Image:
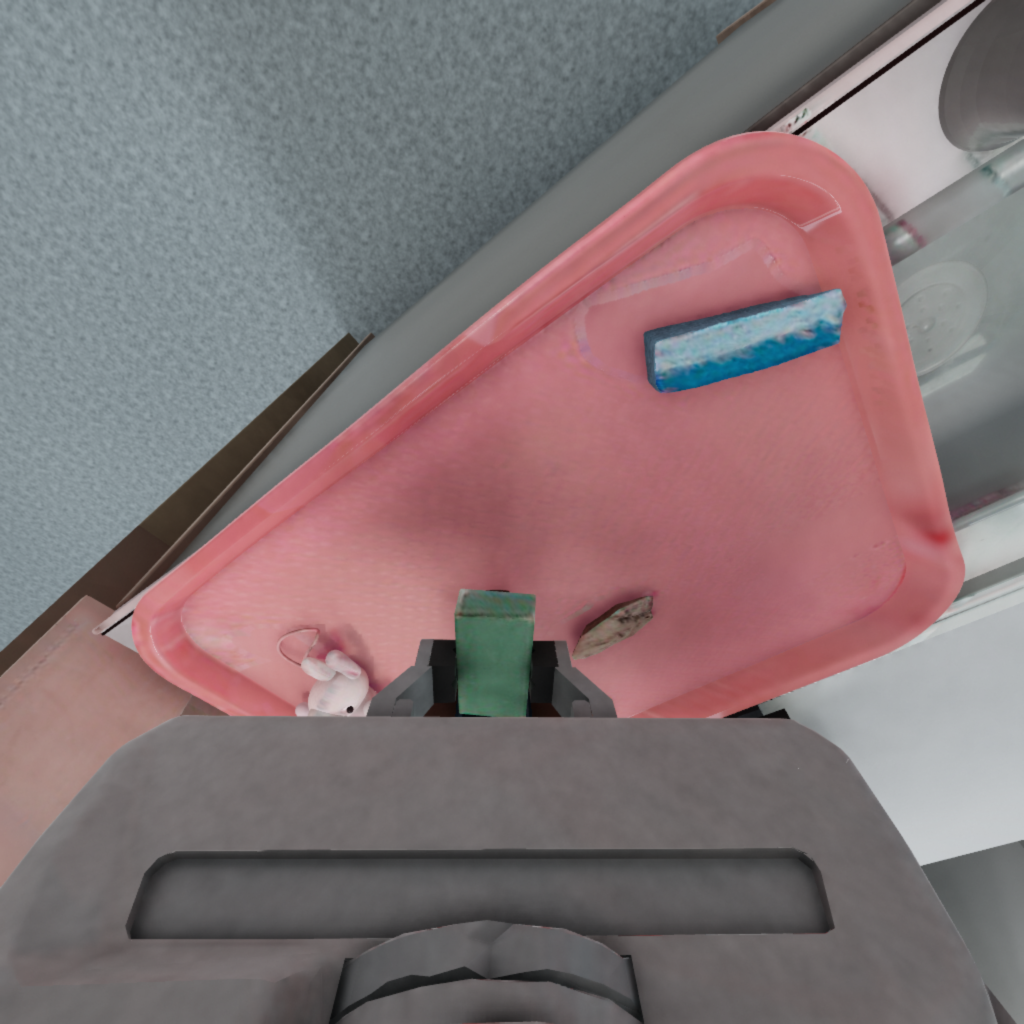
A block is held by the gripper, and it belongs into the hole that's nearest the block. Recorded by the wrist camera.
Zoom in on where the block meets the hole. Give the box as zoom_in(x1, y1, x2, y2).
zoom_in(370, 520, 600, 750)
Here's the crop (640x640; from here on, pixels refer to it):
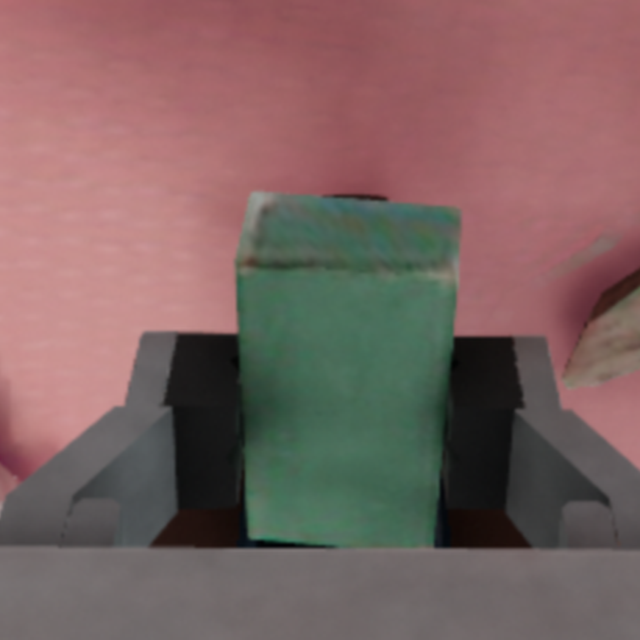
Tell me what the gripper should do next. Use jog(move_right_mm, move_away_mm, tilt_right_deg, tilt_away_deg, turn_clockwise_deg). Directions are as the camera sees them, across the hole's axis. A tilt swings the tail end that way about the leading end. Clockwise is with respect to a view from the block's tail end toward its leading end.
jog(0.1, 0.1, -1, 1, -5)
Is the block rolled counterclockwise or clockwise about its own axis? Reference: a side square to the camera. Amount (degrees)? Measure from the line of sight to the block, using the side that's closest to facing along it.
5° clockwise
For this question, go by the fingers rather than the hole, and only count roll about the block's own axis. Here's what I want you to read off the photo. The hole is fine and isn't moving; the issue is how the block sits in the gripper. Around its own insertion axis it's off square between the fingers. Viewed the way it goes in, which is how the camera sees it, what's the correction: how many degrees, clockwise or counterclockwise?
5 degrees counterclockwise
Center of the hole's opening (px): [344, 521]
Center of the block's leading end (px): [344, 510]
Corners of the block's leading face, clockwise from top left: [260, 465], [436, 480], [432, 557], [246, 540]
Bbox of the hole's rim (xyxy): [244, 478, 442, 565]
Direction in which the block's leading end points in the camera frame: [-0.04, 0.82, 0.57]
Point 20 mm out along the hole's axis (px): [344, 441]
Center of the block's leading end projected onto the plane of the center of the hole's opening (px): [344, 521]
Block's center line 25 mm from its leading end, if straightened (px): [344, 407]
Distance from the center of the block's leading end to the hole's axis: 0.1 mm
